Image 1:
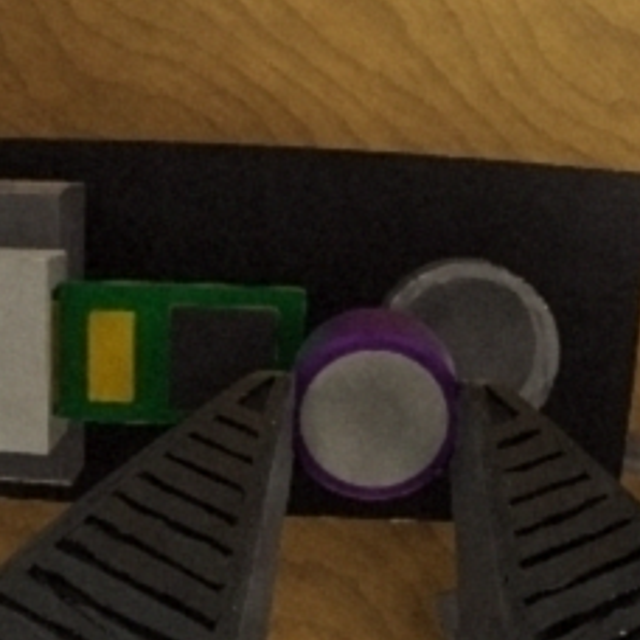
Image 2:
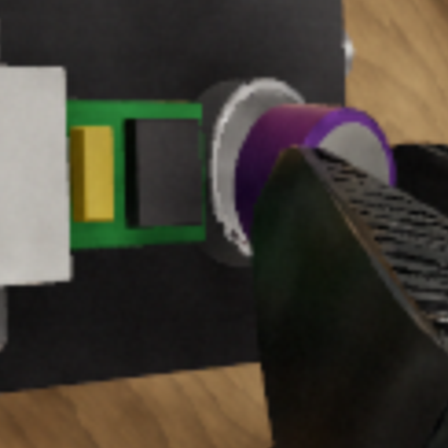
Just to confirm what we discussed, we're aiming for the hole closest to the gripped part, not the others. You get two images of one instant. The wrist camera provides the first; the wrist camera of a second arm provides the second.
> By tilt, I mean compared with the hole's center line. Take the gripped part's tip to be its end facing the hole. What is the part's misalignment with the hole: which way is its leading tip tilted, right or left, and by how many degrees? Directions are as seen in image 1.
Right, 3 degrees
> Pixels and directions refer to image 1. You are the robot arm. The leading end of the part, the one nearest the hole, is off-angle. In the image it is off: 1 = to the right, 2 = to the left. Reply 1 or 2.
1
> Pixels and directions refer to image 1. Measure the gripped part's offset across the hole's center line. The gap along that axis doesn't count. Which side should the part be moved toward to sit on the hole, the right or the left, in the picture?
right
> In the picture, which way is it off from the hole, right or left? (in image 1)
left
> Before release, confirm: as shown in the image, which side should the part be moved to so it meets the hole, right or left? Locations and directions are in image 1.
Right
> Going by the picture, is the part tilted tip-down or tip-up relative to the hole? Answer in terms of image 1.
tip-up
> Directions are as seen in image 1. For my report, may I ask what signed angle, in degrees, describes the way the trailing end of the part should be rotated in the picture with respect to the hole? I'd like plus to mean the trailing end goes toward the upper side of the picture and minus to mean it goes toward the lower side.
+6°
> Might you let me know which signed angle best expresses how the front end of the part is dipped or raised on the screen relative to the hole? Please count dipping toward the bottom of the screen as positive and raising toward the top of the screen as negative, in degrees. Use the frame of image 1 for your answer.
-6°
